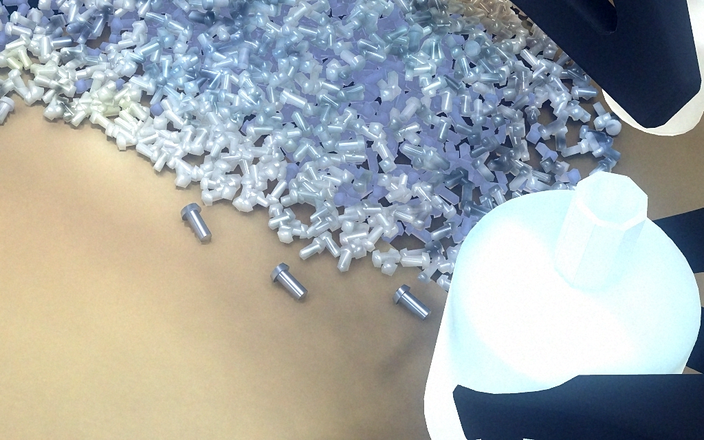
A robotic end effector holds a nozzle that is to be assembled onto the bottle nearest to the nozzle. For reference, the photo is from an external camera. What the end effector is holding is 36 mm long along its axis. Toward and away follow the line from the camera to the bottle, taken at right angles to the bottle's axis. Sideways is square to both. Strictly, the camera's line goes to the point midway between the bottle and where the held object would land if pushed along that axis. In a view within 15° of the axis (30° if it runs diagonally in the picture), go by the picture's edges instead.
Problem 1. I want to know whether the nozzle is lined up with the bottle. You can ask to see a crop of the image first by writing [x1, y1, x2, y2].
[374, 0, 704, 330]
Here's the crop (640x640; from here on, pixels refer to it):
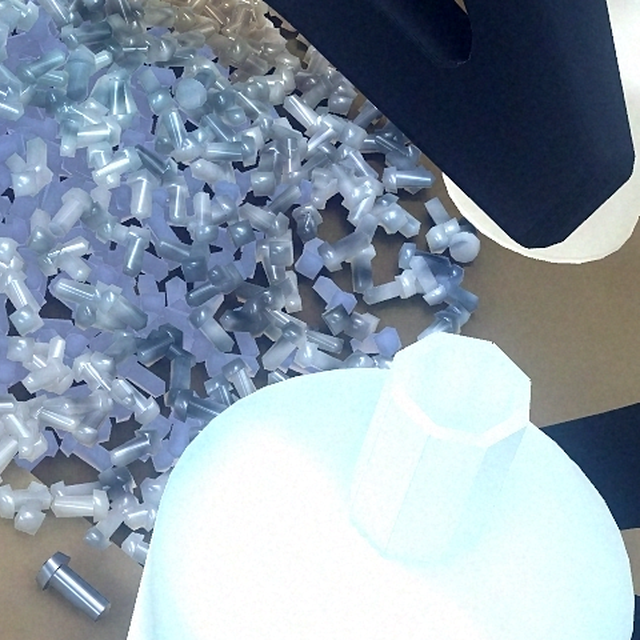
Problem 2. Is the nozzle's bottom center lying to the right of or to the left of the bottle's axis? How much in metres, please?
right, 0.0002 m
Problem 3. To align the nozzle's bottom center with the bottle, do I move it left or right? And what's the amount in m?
left, 0.0002 m
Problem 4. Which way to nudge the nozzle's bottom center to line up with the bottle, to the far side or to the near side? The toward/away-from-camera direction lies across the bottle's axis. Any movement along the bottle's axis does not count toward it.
near side
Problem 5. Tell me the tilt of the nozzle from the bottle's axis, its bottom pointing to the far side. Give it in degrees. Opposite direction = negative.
-4.5
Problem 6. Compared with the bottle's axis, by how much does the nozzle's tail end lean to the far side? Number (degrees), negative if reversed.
4.5
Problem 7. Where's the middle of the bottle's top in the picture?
(461, 388)
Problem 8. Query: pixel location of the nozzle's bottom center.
(539, 188)
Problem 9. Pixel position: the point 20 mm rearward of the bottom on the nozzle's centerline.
(623, 15)
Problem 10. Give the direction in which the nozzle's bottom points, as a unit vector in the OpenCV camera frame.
[-0.22, 0.64, 0.74]
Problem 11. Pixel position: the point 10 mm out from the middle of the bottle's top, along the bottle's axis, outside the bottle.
(488, 315)
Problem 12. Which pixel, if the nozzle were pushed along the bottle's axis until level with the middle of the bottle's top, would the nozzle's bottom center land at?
(478, 349)
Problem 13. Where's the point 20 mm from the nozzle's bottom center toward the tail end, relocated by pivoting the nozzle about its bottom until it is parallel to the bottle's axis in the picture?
(602, 20)
